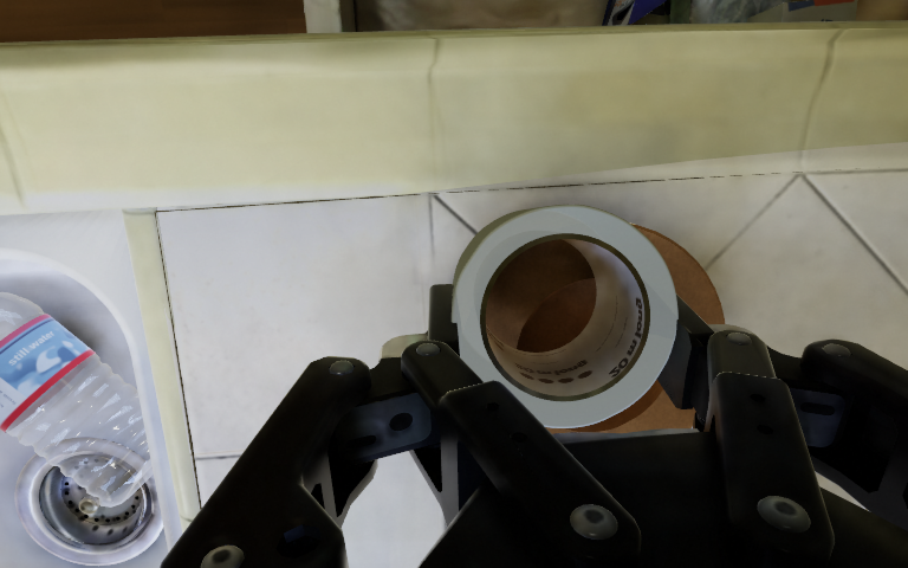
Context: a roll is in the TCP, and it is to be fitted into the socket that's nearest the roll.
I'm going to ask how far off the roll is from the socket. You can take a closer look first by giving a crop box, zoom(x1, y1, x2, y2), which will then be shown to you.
zoom(280, 30, 750, 500)
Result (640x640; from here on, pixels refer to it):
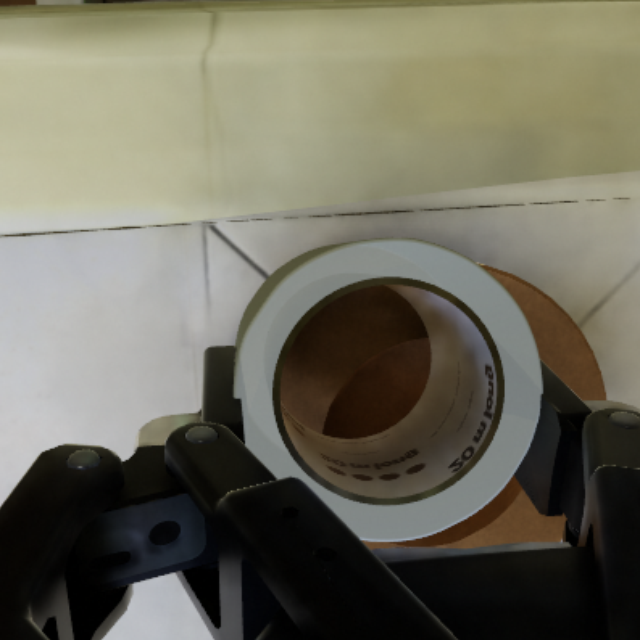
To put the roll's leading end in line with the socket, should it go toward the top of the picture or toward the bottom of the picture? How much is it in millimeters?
down, 25.0 mm
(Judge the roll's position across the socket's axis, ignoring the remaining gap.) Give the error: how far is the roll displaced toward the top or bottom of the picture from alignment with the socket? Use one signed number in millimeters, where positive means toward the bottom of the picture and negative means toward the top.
-25.0 mm
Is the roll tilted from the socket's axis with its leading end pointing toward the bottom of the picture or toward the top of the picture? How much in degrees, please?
down, 6.6°
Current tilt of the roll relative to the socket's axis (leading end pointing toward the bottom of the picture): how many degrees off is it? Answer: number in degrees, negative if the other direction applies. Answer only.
6.6
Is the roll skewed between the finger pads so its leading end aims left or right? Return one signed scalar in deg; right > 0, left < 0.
1.9
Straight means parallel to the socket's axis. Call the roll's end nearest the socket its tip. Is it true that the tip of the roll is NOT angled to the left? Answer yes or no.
yes
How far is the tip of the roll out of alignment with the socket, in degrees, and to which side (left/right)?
4.5 degrees, right
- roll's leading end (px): (350, 359)
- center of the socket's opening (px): (430, 445)
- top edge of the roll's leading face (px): (352, 242)
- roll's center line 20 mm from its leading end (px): (363, 371)
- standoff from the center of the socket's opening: 5.8 mm
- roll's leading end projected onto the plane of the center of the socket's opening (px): (345, 354)
